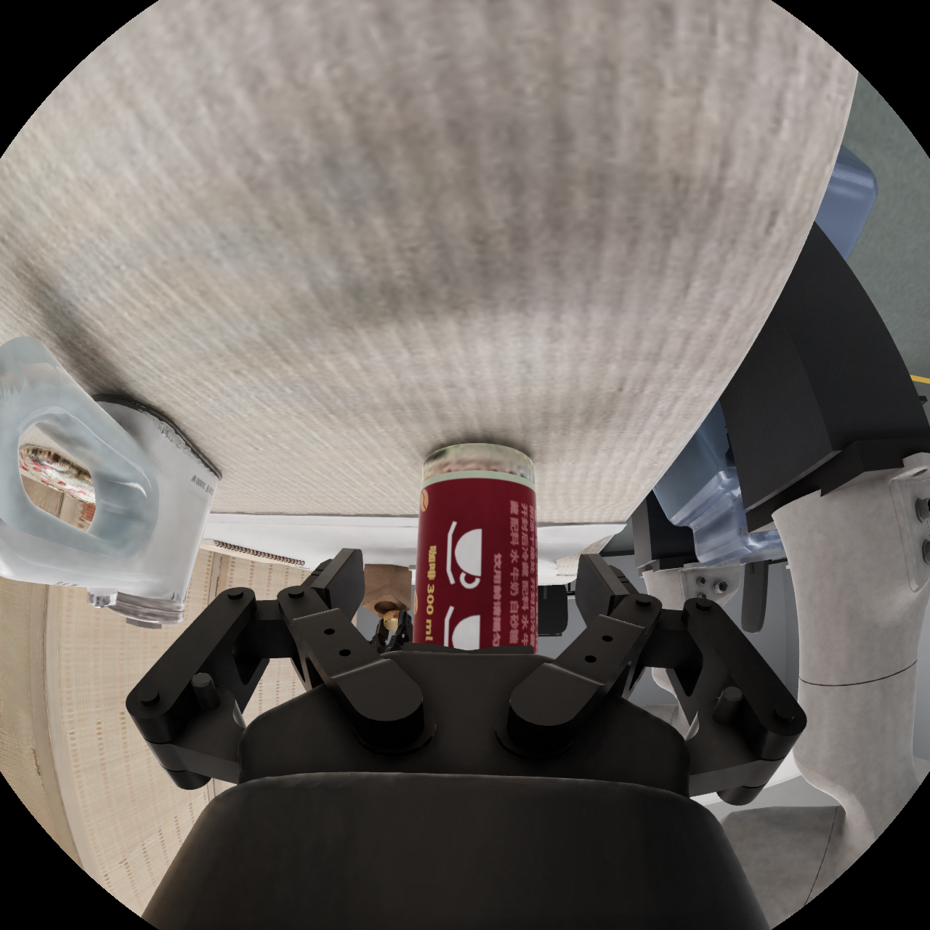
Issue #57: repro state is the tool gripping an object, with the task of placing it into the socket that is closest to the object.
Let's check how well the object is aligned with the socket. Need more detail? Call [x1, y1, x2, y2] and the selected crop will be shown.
[350, 580, 450, 680]
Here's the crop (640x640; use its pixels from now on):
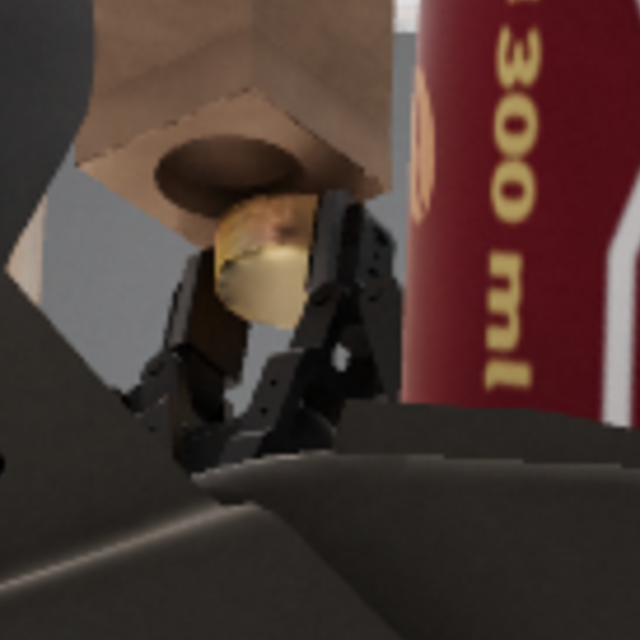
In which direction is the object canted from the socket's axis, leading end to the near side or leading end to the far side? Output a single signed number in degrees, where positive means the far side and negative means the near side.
3
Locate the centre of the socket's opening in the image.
(230, 179)
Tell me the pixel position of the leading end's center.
(289, 235)
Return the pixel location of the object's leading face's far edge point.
(288, 277)
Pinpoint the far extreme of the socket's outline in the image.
(231, 220)
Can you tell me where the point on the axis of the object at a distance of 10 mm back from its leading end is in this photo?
(289, 264)
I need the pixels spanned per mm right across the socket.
3.7
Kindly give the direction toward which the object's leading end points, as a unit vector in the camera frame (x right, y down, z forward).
[-0.12, -0.52, 0.84]
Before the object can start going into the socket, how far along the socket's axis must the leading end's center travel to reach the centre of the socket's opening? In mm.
5.5 mm
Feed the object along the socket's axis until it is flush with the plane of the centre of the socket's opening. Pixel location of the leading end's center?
(289, 219)
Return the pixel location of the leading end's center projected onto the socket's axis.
(230, 195)
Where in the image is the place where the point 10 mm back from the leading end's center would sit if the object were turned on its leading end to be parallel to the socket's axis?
(289, 265)
